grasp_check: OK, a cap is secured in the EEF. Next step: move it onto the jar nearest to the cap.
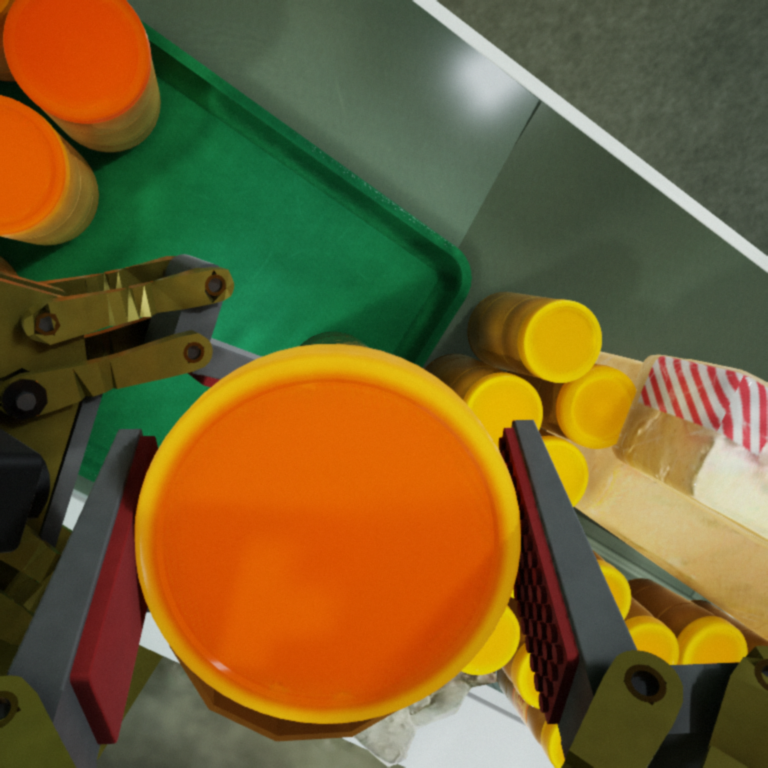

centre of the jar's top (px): (322, 604)
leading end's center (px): (331, 522)
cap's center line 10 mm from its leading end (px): (330, 539)
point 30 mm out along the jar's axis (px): (341, 675)
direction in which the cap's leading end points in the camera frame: [-0.04, -0.14, 0.99]
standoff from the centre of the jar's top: 8.8 mm
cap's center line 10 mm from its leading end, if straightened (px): (338, 539)
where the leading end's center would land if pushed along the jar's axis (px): (326, 509)
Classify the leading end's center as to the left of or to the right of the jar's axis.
right
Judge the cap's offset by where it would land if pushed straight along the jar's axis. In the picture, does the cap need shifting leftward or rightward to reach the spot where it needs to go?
It needs shifting leftward.
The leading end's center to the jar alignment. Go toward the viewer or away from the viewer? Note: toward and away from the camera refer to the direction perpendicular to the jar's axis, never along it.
away
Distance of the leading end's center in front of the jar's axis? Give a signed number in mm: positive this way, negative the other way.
21.0
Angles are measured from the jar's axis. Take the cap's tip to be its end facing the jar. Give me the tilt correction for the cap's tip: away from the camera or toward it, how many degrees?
Toward the camera, 3°
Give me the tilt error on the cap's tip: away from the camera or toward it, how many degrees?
Away from the camera, 3°
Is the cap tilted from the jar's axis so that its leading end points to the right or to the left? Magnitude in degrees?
right, 8 deg
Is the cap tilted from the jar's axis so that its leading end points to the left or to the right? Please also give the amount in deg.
right, 8 deg
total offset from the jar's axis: 22.2 mm
